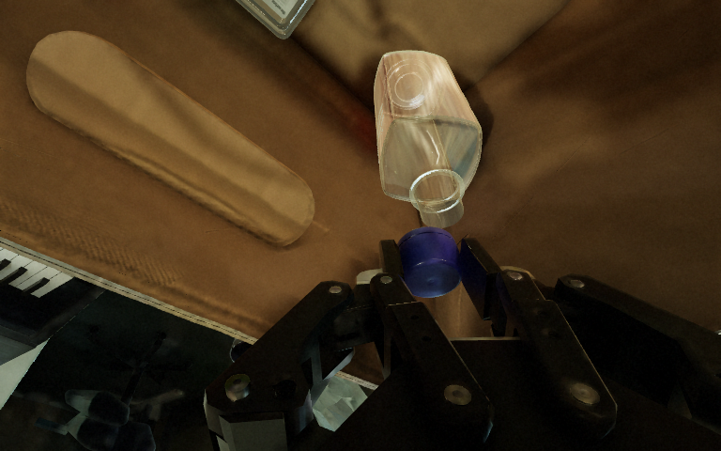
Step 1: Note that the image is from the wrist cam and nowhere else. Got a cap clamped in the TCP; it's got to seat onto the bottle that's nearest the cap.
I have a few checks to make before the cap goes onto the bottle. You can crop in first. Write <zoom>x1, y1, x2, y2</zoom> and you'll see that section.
<zoom>340, 170, 470, 300</zoom>
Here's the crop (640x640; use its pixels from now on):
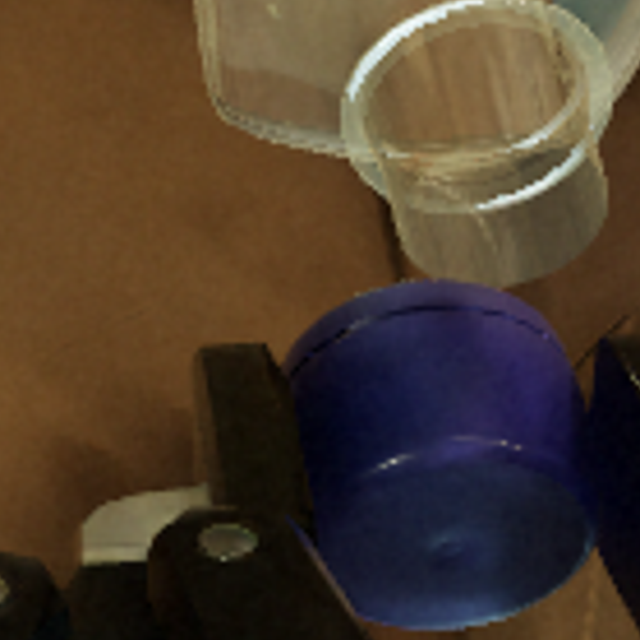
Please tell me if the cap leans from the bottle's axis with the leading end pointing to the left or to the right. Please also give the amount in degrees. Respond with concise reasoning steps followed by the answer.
Leading end at [418, 379]
20 mm back along its center line: [448, 534]
If it were straight, that would be at [448, 535]
The difference has a component of 0.1 px to the right
At about 10.64 px/mm, that's 0.1 / 10.64 = 0.0 mm
Its tail end leans asin(0.0 / 20) = 0° that way
Final answer: 0 deg
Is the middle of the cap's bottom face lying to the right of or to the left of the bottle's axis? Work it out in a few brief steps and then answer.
Leading end at [418, 379], bottle at [502, 216]
Gap along the axis ≈ 21.2 mm
Pushed straight on, it lands at [391, 239]
Its miss has a component of 113.4 px to the left
Scale that way ≈ 9.12 px/mm
Offset = 113.4 / 9.12 = 12.4 mm
Final answer: Left
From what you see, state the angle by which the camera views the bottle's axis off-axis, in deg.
44 deg
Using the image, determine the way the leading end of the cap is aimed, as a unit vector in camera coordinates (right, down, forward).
[-0.01, -0.69, 0.73]
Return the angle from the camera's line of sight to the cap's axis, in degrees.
48 deg
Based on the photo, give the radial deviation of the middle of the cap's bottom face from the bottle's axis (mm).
12.4 mm
